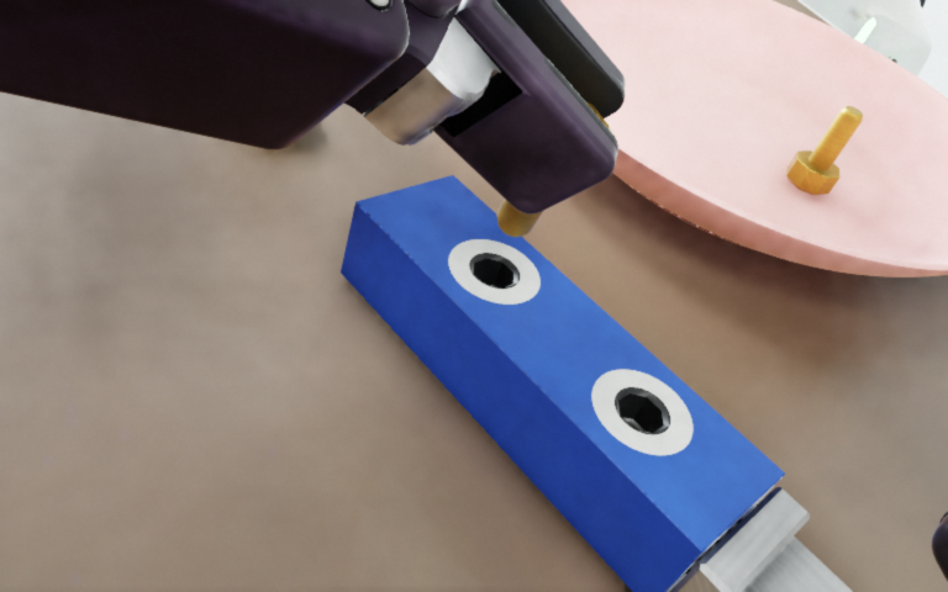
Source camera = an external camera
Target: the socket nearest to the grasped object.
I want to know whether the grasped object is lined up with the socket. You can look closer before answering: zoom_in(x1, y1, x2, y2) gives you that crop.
zoom_in(410, 160, 550, 300)
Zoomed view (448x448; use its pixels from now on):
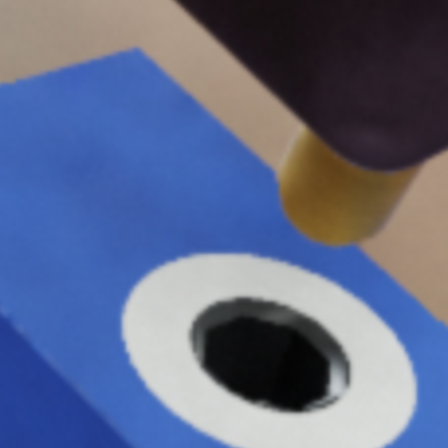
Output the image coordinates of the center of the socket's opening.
[271, 354]
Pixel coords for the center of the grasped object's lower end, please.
[323, 210]
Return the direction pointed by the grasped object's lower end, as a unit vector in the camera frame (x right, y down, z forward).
[-0.33, 0.54, 0.77]
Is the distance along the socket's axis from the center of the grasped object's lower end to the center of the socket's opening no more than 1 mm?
No
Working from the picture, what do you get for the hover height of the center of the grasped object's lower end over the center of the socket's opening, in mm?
12
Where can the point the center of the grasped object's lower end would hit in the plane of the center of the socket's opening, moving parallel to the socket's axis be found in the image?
[270, 350]
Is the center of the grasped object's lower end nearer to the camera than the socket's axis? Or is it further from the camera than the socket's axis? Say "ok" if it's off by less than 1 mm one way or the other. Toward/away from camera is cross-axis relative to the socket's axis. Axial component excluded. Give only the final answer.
ok
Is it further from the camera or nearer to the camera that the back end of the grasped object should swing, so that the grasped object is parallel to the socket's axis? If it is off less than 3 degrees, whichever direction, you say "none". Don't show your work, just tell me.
Further
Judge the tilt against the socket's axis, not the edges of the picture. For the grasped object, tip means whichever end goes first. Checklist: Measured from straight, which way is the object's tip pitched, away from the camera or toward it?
The tip is pitched 11° away from the camera.
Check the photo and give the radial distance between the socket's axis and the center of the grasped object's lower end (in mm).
0
